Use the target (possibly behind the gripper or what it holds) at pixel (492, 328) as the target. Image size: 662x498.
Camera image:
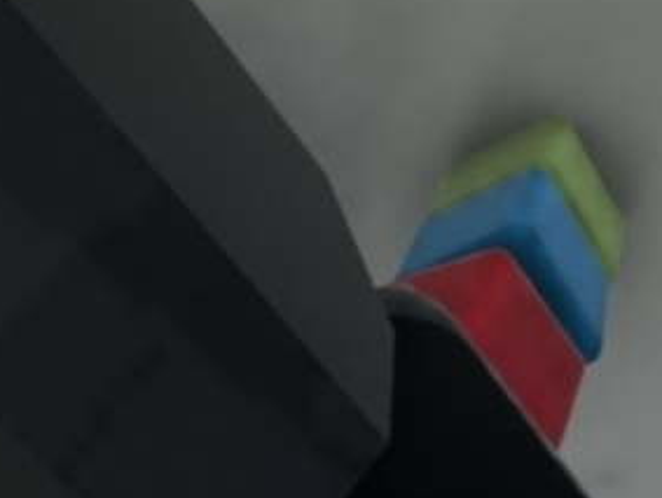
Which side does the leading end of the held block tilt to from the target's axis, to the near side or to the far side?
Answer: near side
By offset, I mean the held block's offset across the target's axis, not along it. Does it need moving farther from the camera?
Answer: Yes.
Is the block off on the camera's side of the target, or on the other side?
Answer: the camera's side
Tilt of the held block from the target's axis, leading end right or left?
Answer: right
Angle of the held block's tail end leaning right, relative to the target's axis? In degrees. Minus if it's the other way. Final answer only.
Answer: -4
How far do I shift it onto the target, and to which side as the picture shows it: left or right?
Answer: 2 mm to the right
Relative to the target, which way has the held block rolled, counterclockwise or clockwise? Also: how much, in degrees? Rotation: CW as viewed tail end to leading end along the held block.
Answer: 0 deg
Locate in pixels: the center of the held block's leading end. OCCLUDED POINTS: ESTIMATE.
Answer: (477,323)
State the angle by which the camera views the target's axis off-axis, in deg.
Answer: 30
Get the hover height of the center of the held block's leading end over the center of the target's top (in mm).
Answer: 9
